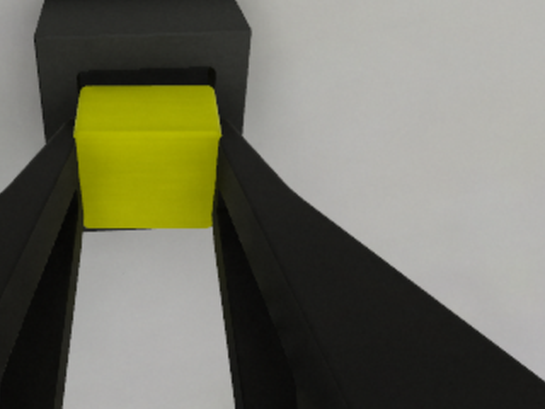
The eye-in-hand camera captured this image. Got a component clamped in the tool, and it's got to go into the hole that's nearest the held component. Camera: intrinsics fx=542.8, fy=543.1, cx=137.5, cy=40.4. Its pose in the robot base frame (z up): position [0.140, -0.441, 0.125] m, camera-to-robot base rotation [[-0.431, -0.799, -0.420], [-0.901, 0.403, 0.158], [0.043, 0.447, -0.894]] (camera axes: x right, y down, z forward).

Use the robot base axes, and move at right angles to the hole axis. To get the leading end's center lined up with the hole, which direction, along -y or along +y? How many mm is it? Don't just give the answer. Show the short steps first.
Move right ≈ 0.1 mm, along [-0.35, -0.94, 0.00]
Move to the far side ≈ 0.0 mm, along [-0.94, 0.35, 0.00]
y: 0.1 × -0.94 + 0.0 × 0.35 = -0.1 mm
=> 0.1 mm -y
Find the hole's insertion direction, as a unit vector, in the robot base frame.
[0.00, 0.00, -1.00]
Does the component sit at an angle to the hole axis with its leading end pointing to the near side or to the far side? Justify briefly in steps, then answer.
Leading end at (147, 133)
10 mm back along its center line: (147, 167)
If it were straight, that would be at (150, 162)
The difference has a component of 4.8 px to the far side
At about 3.82 px/mm, that's 4.8 / 3.82 = 1.3 mm
Its tail end leans asin(1.3 / 10) = 7° that way, so its leading end points to the near side
=> Near side
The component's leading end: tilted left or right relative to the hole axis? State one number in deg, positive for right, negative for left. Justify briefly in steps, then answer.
Leading end at (147, 133)
10 mm back along its center line: (147, 167)
If it were straight, that would be at (150, 162)
The difference has a component of 3.1 px left
At about 4.83 px/mm, that's 3.1 / 4.83 = 0.6 mm
Its tail end leans asin(0.6 / 10) = 3° that way, so its leading end points right
=> 3
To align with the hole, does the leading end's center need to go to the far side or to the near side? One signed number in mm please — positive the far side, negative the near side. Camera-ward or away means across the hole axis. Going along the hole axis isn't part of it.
0.0
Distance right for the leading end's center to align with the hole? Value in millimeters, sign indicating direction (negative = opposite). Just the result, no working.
0.1
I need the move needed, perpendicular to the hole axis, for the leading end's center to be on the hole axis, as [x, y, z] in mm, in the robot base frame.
[-0.1, 0.0, 0.0]
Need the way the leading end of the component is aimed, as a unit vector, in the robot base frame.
[0.10, -0.10, -0.99]
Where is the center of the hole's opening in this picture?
(147, 126)
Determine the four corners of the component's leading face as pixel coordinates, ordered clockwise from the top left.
(79, 83), (214, 83), (206, 177), (88, 177)
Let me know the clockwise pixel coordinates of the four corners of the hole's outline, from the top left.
(76, 71), (216, 66), (210, 176), (84, 181)
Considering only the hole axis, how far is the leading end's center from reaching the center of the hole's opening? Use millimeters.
2.5 mm
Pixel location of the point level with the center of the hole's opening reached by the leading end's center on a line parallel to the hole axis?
(146, 126)
